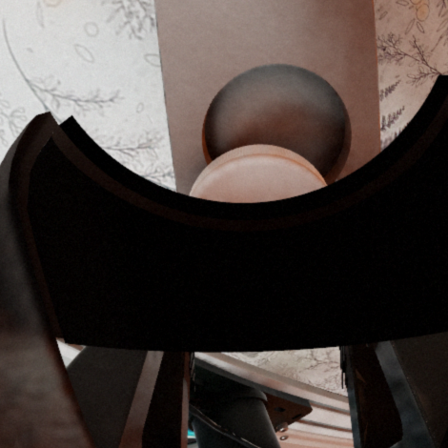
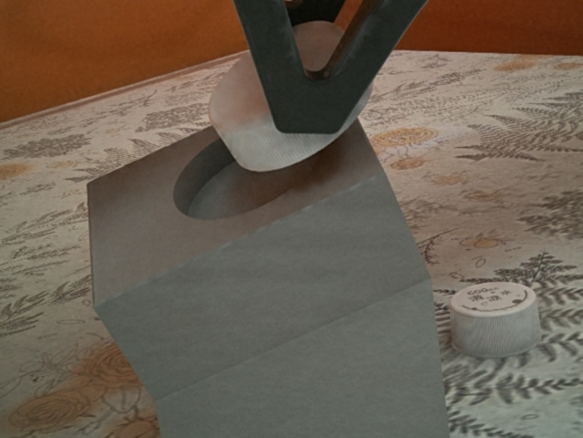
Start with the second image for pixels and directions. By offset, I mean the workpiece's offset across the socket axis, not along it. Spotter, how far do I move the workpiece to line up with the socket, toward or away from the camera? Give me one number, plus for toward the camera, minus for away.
-7.7 mm

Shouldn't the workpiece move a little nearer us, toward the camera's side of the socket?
No

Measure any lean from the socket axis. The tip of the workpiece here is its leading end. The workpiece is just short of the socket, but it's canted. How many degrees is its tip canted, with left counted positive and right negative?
-8°

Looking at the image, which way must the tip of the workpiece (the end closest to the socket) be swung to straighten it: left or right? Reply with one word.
left

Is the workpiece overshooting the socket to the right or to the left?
right

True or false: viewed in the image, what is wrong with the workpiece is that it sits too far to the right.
True

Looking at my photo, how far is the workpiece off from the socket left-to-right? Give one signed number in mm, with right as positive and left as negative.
+17.9 mm
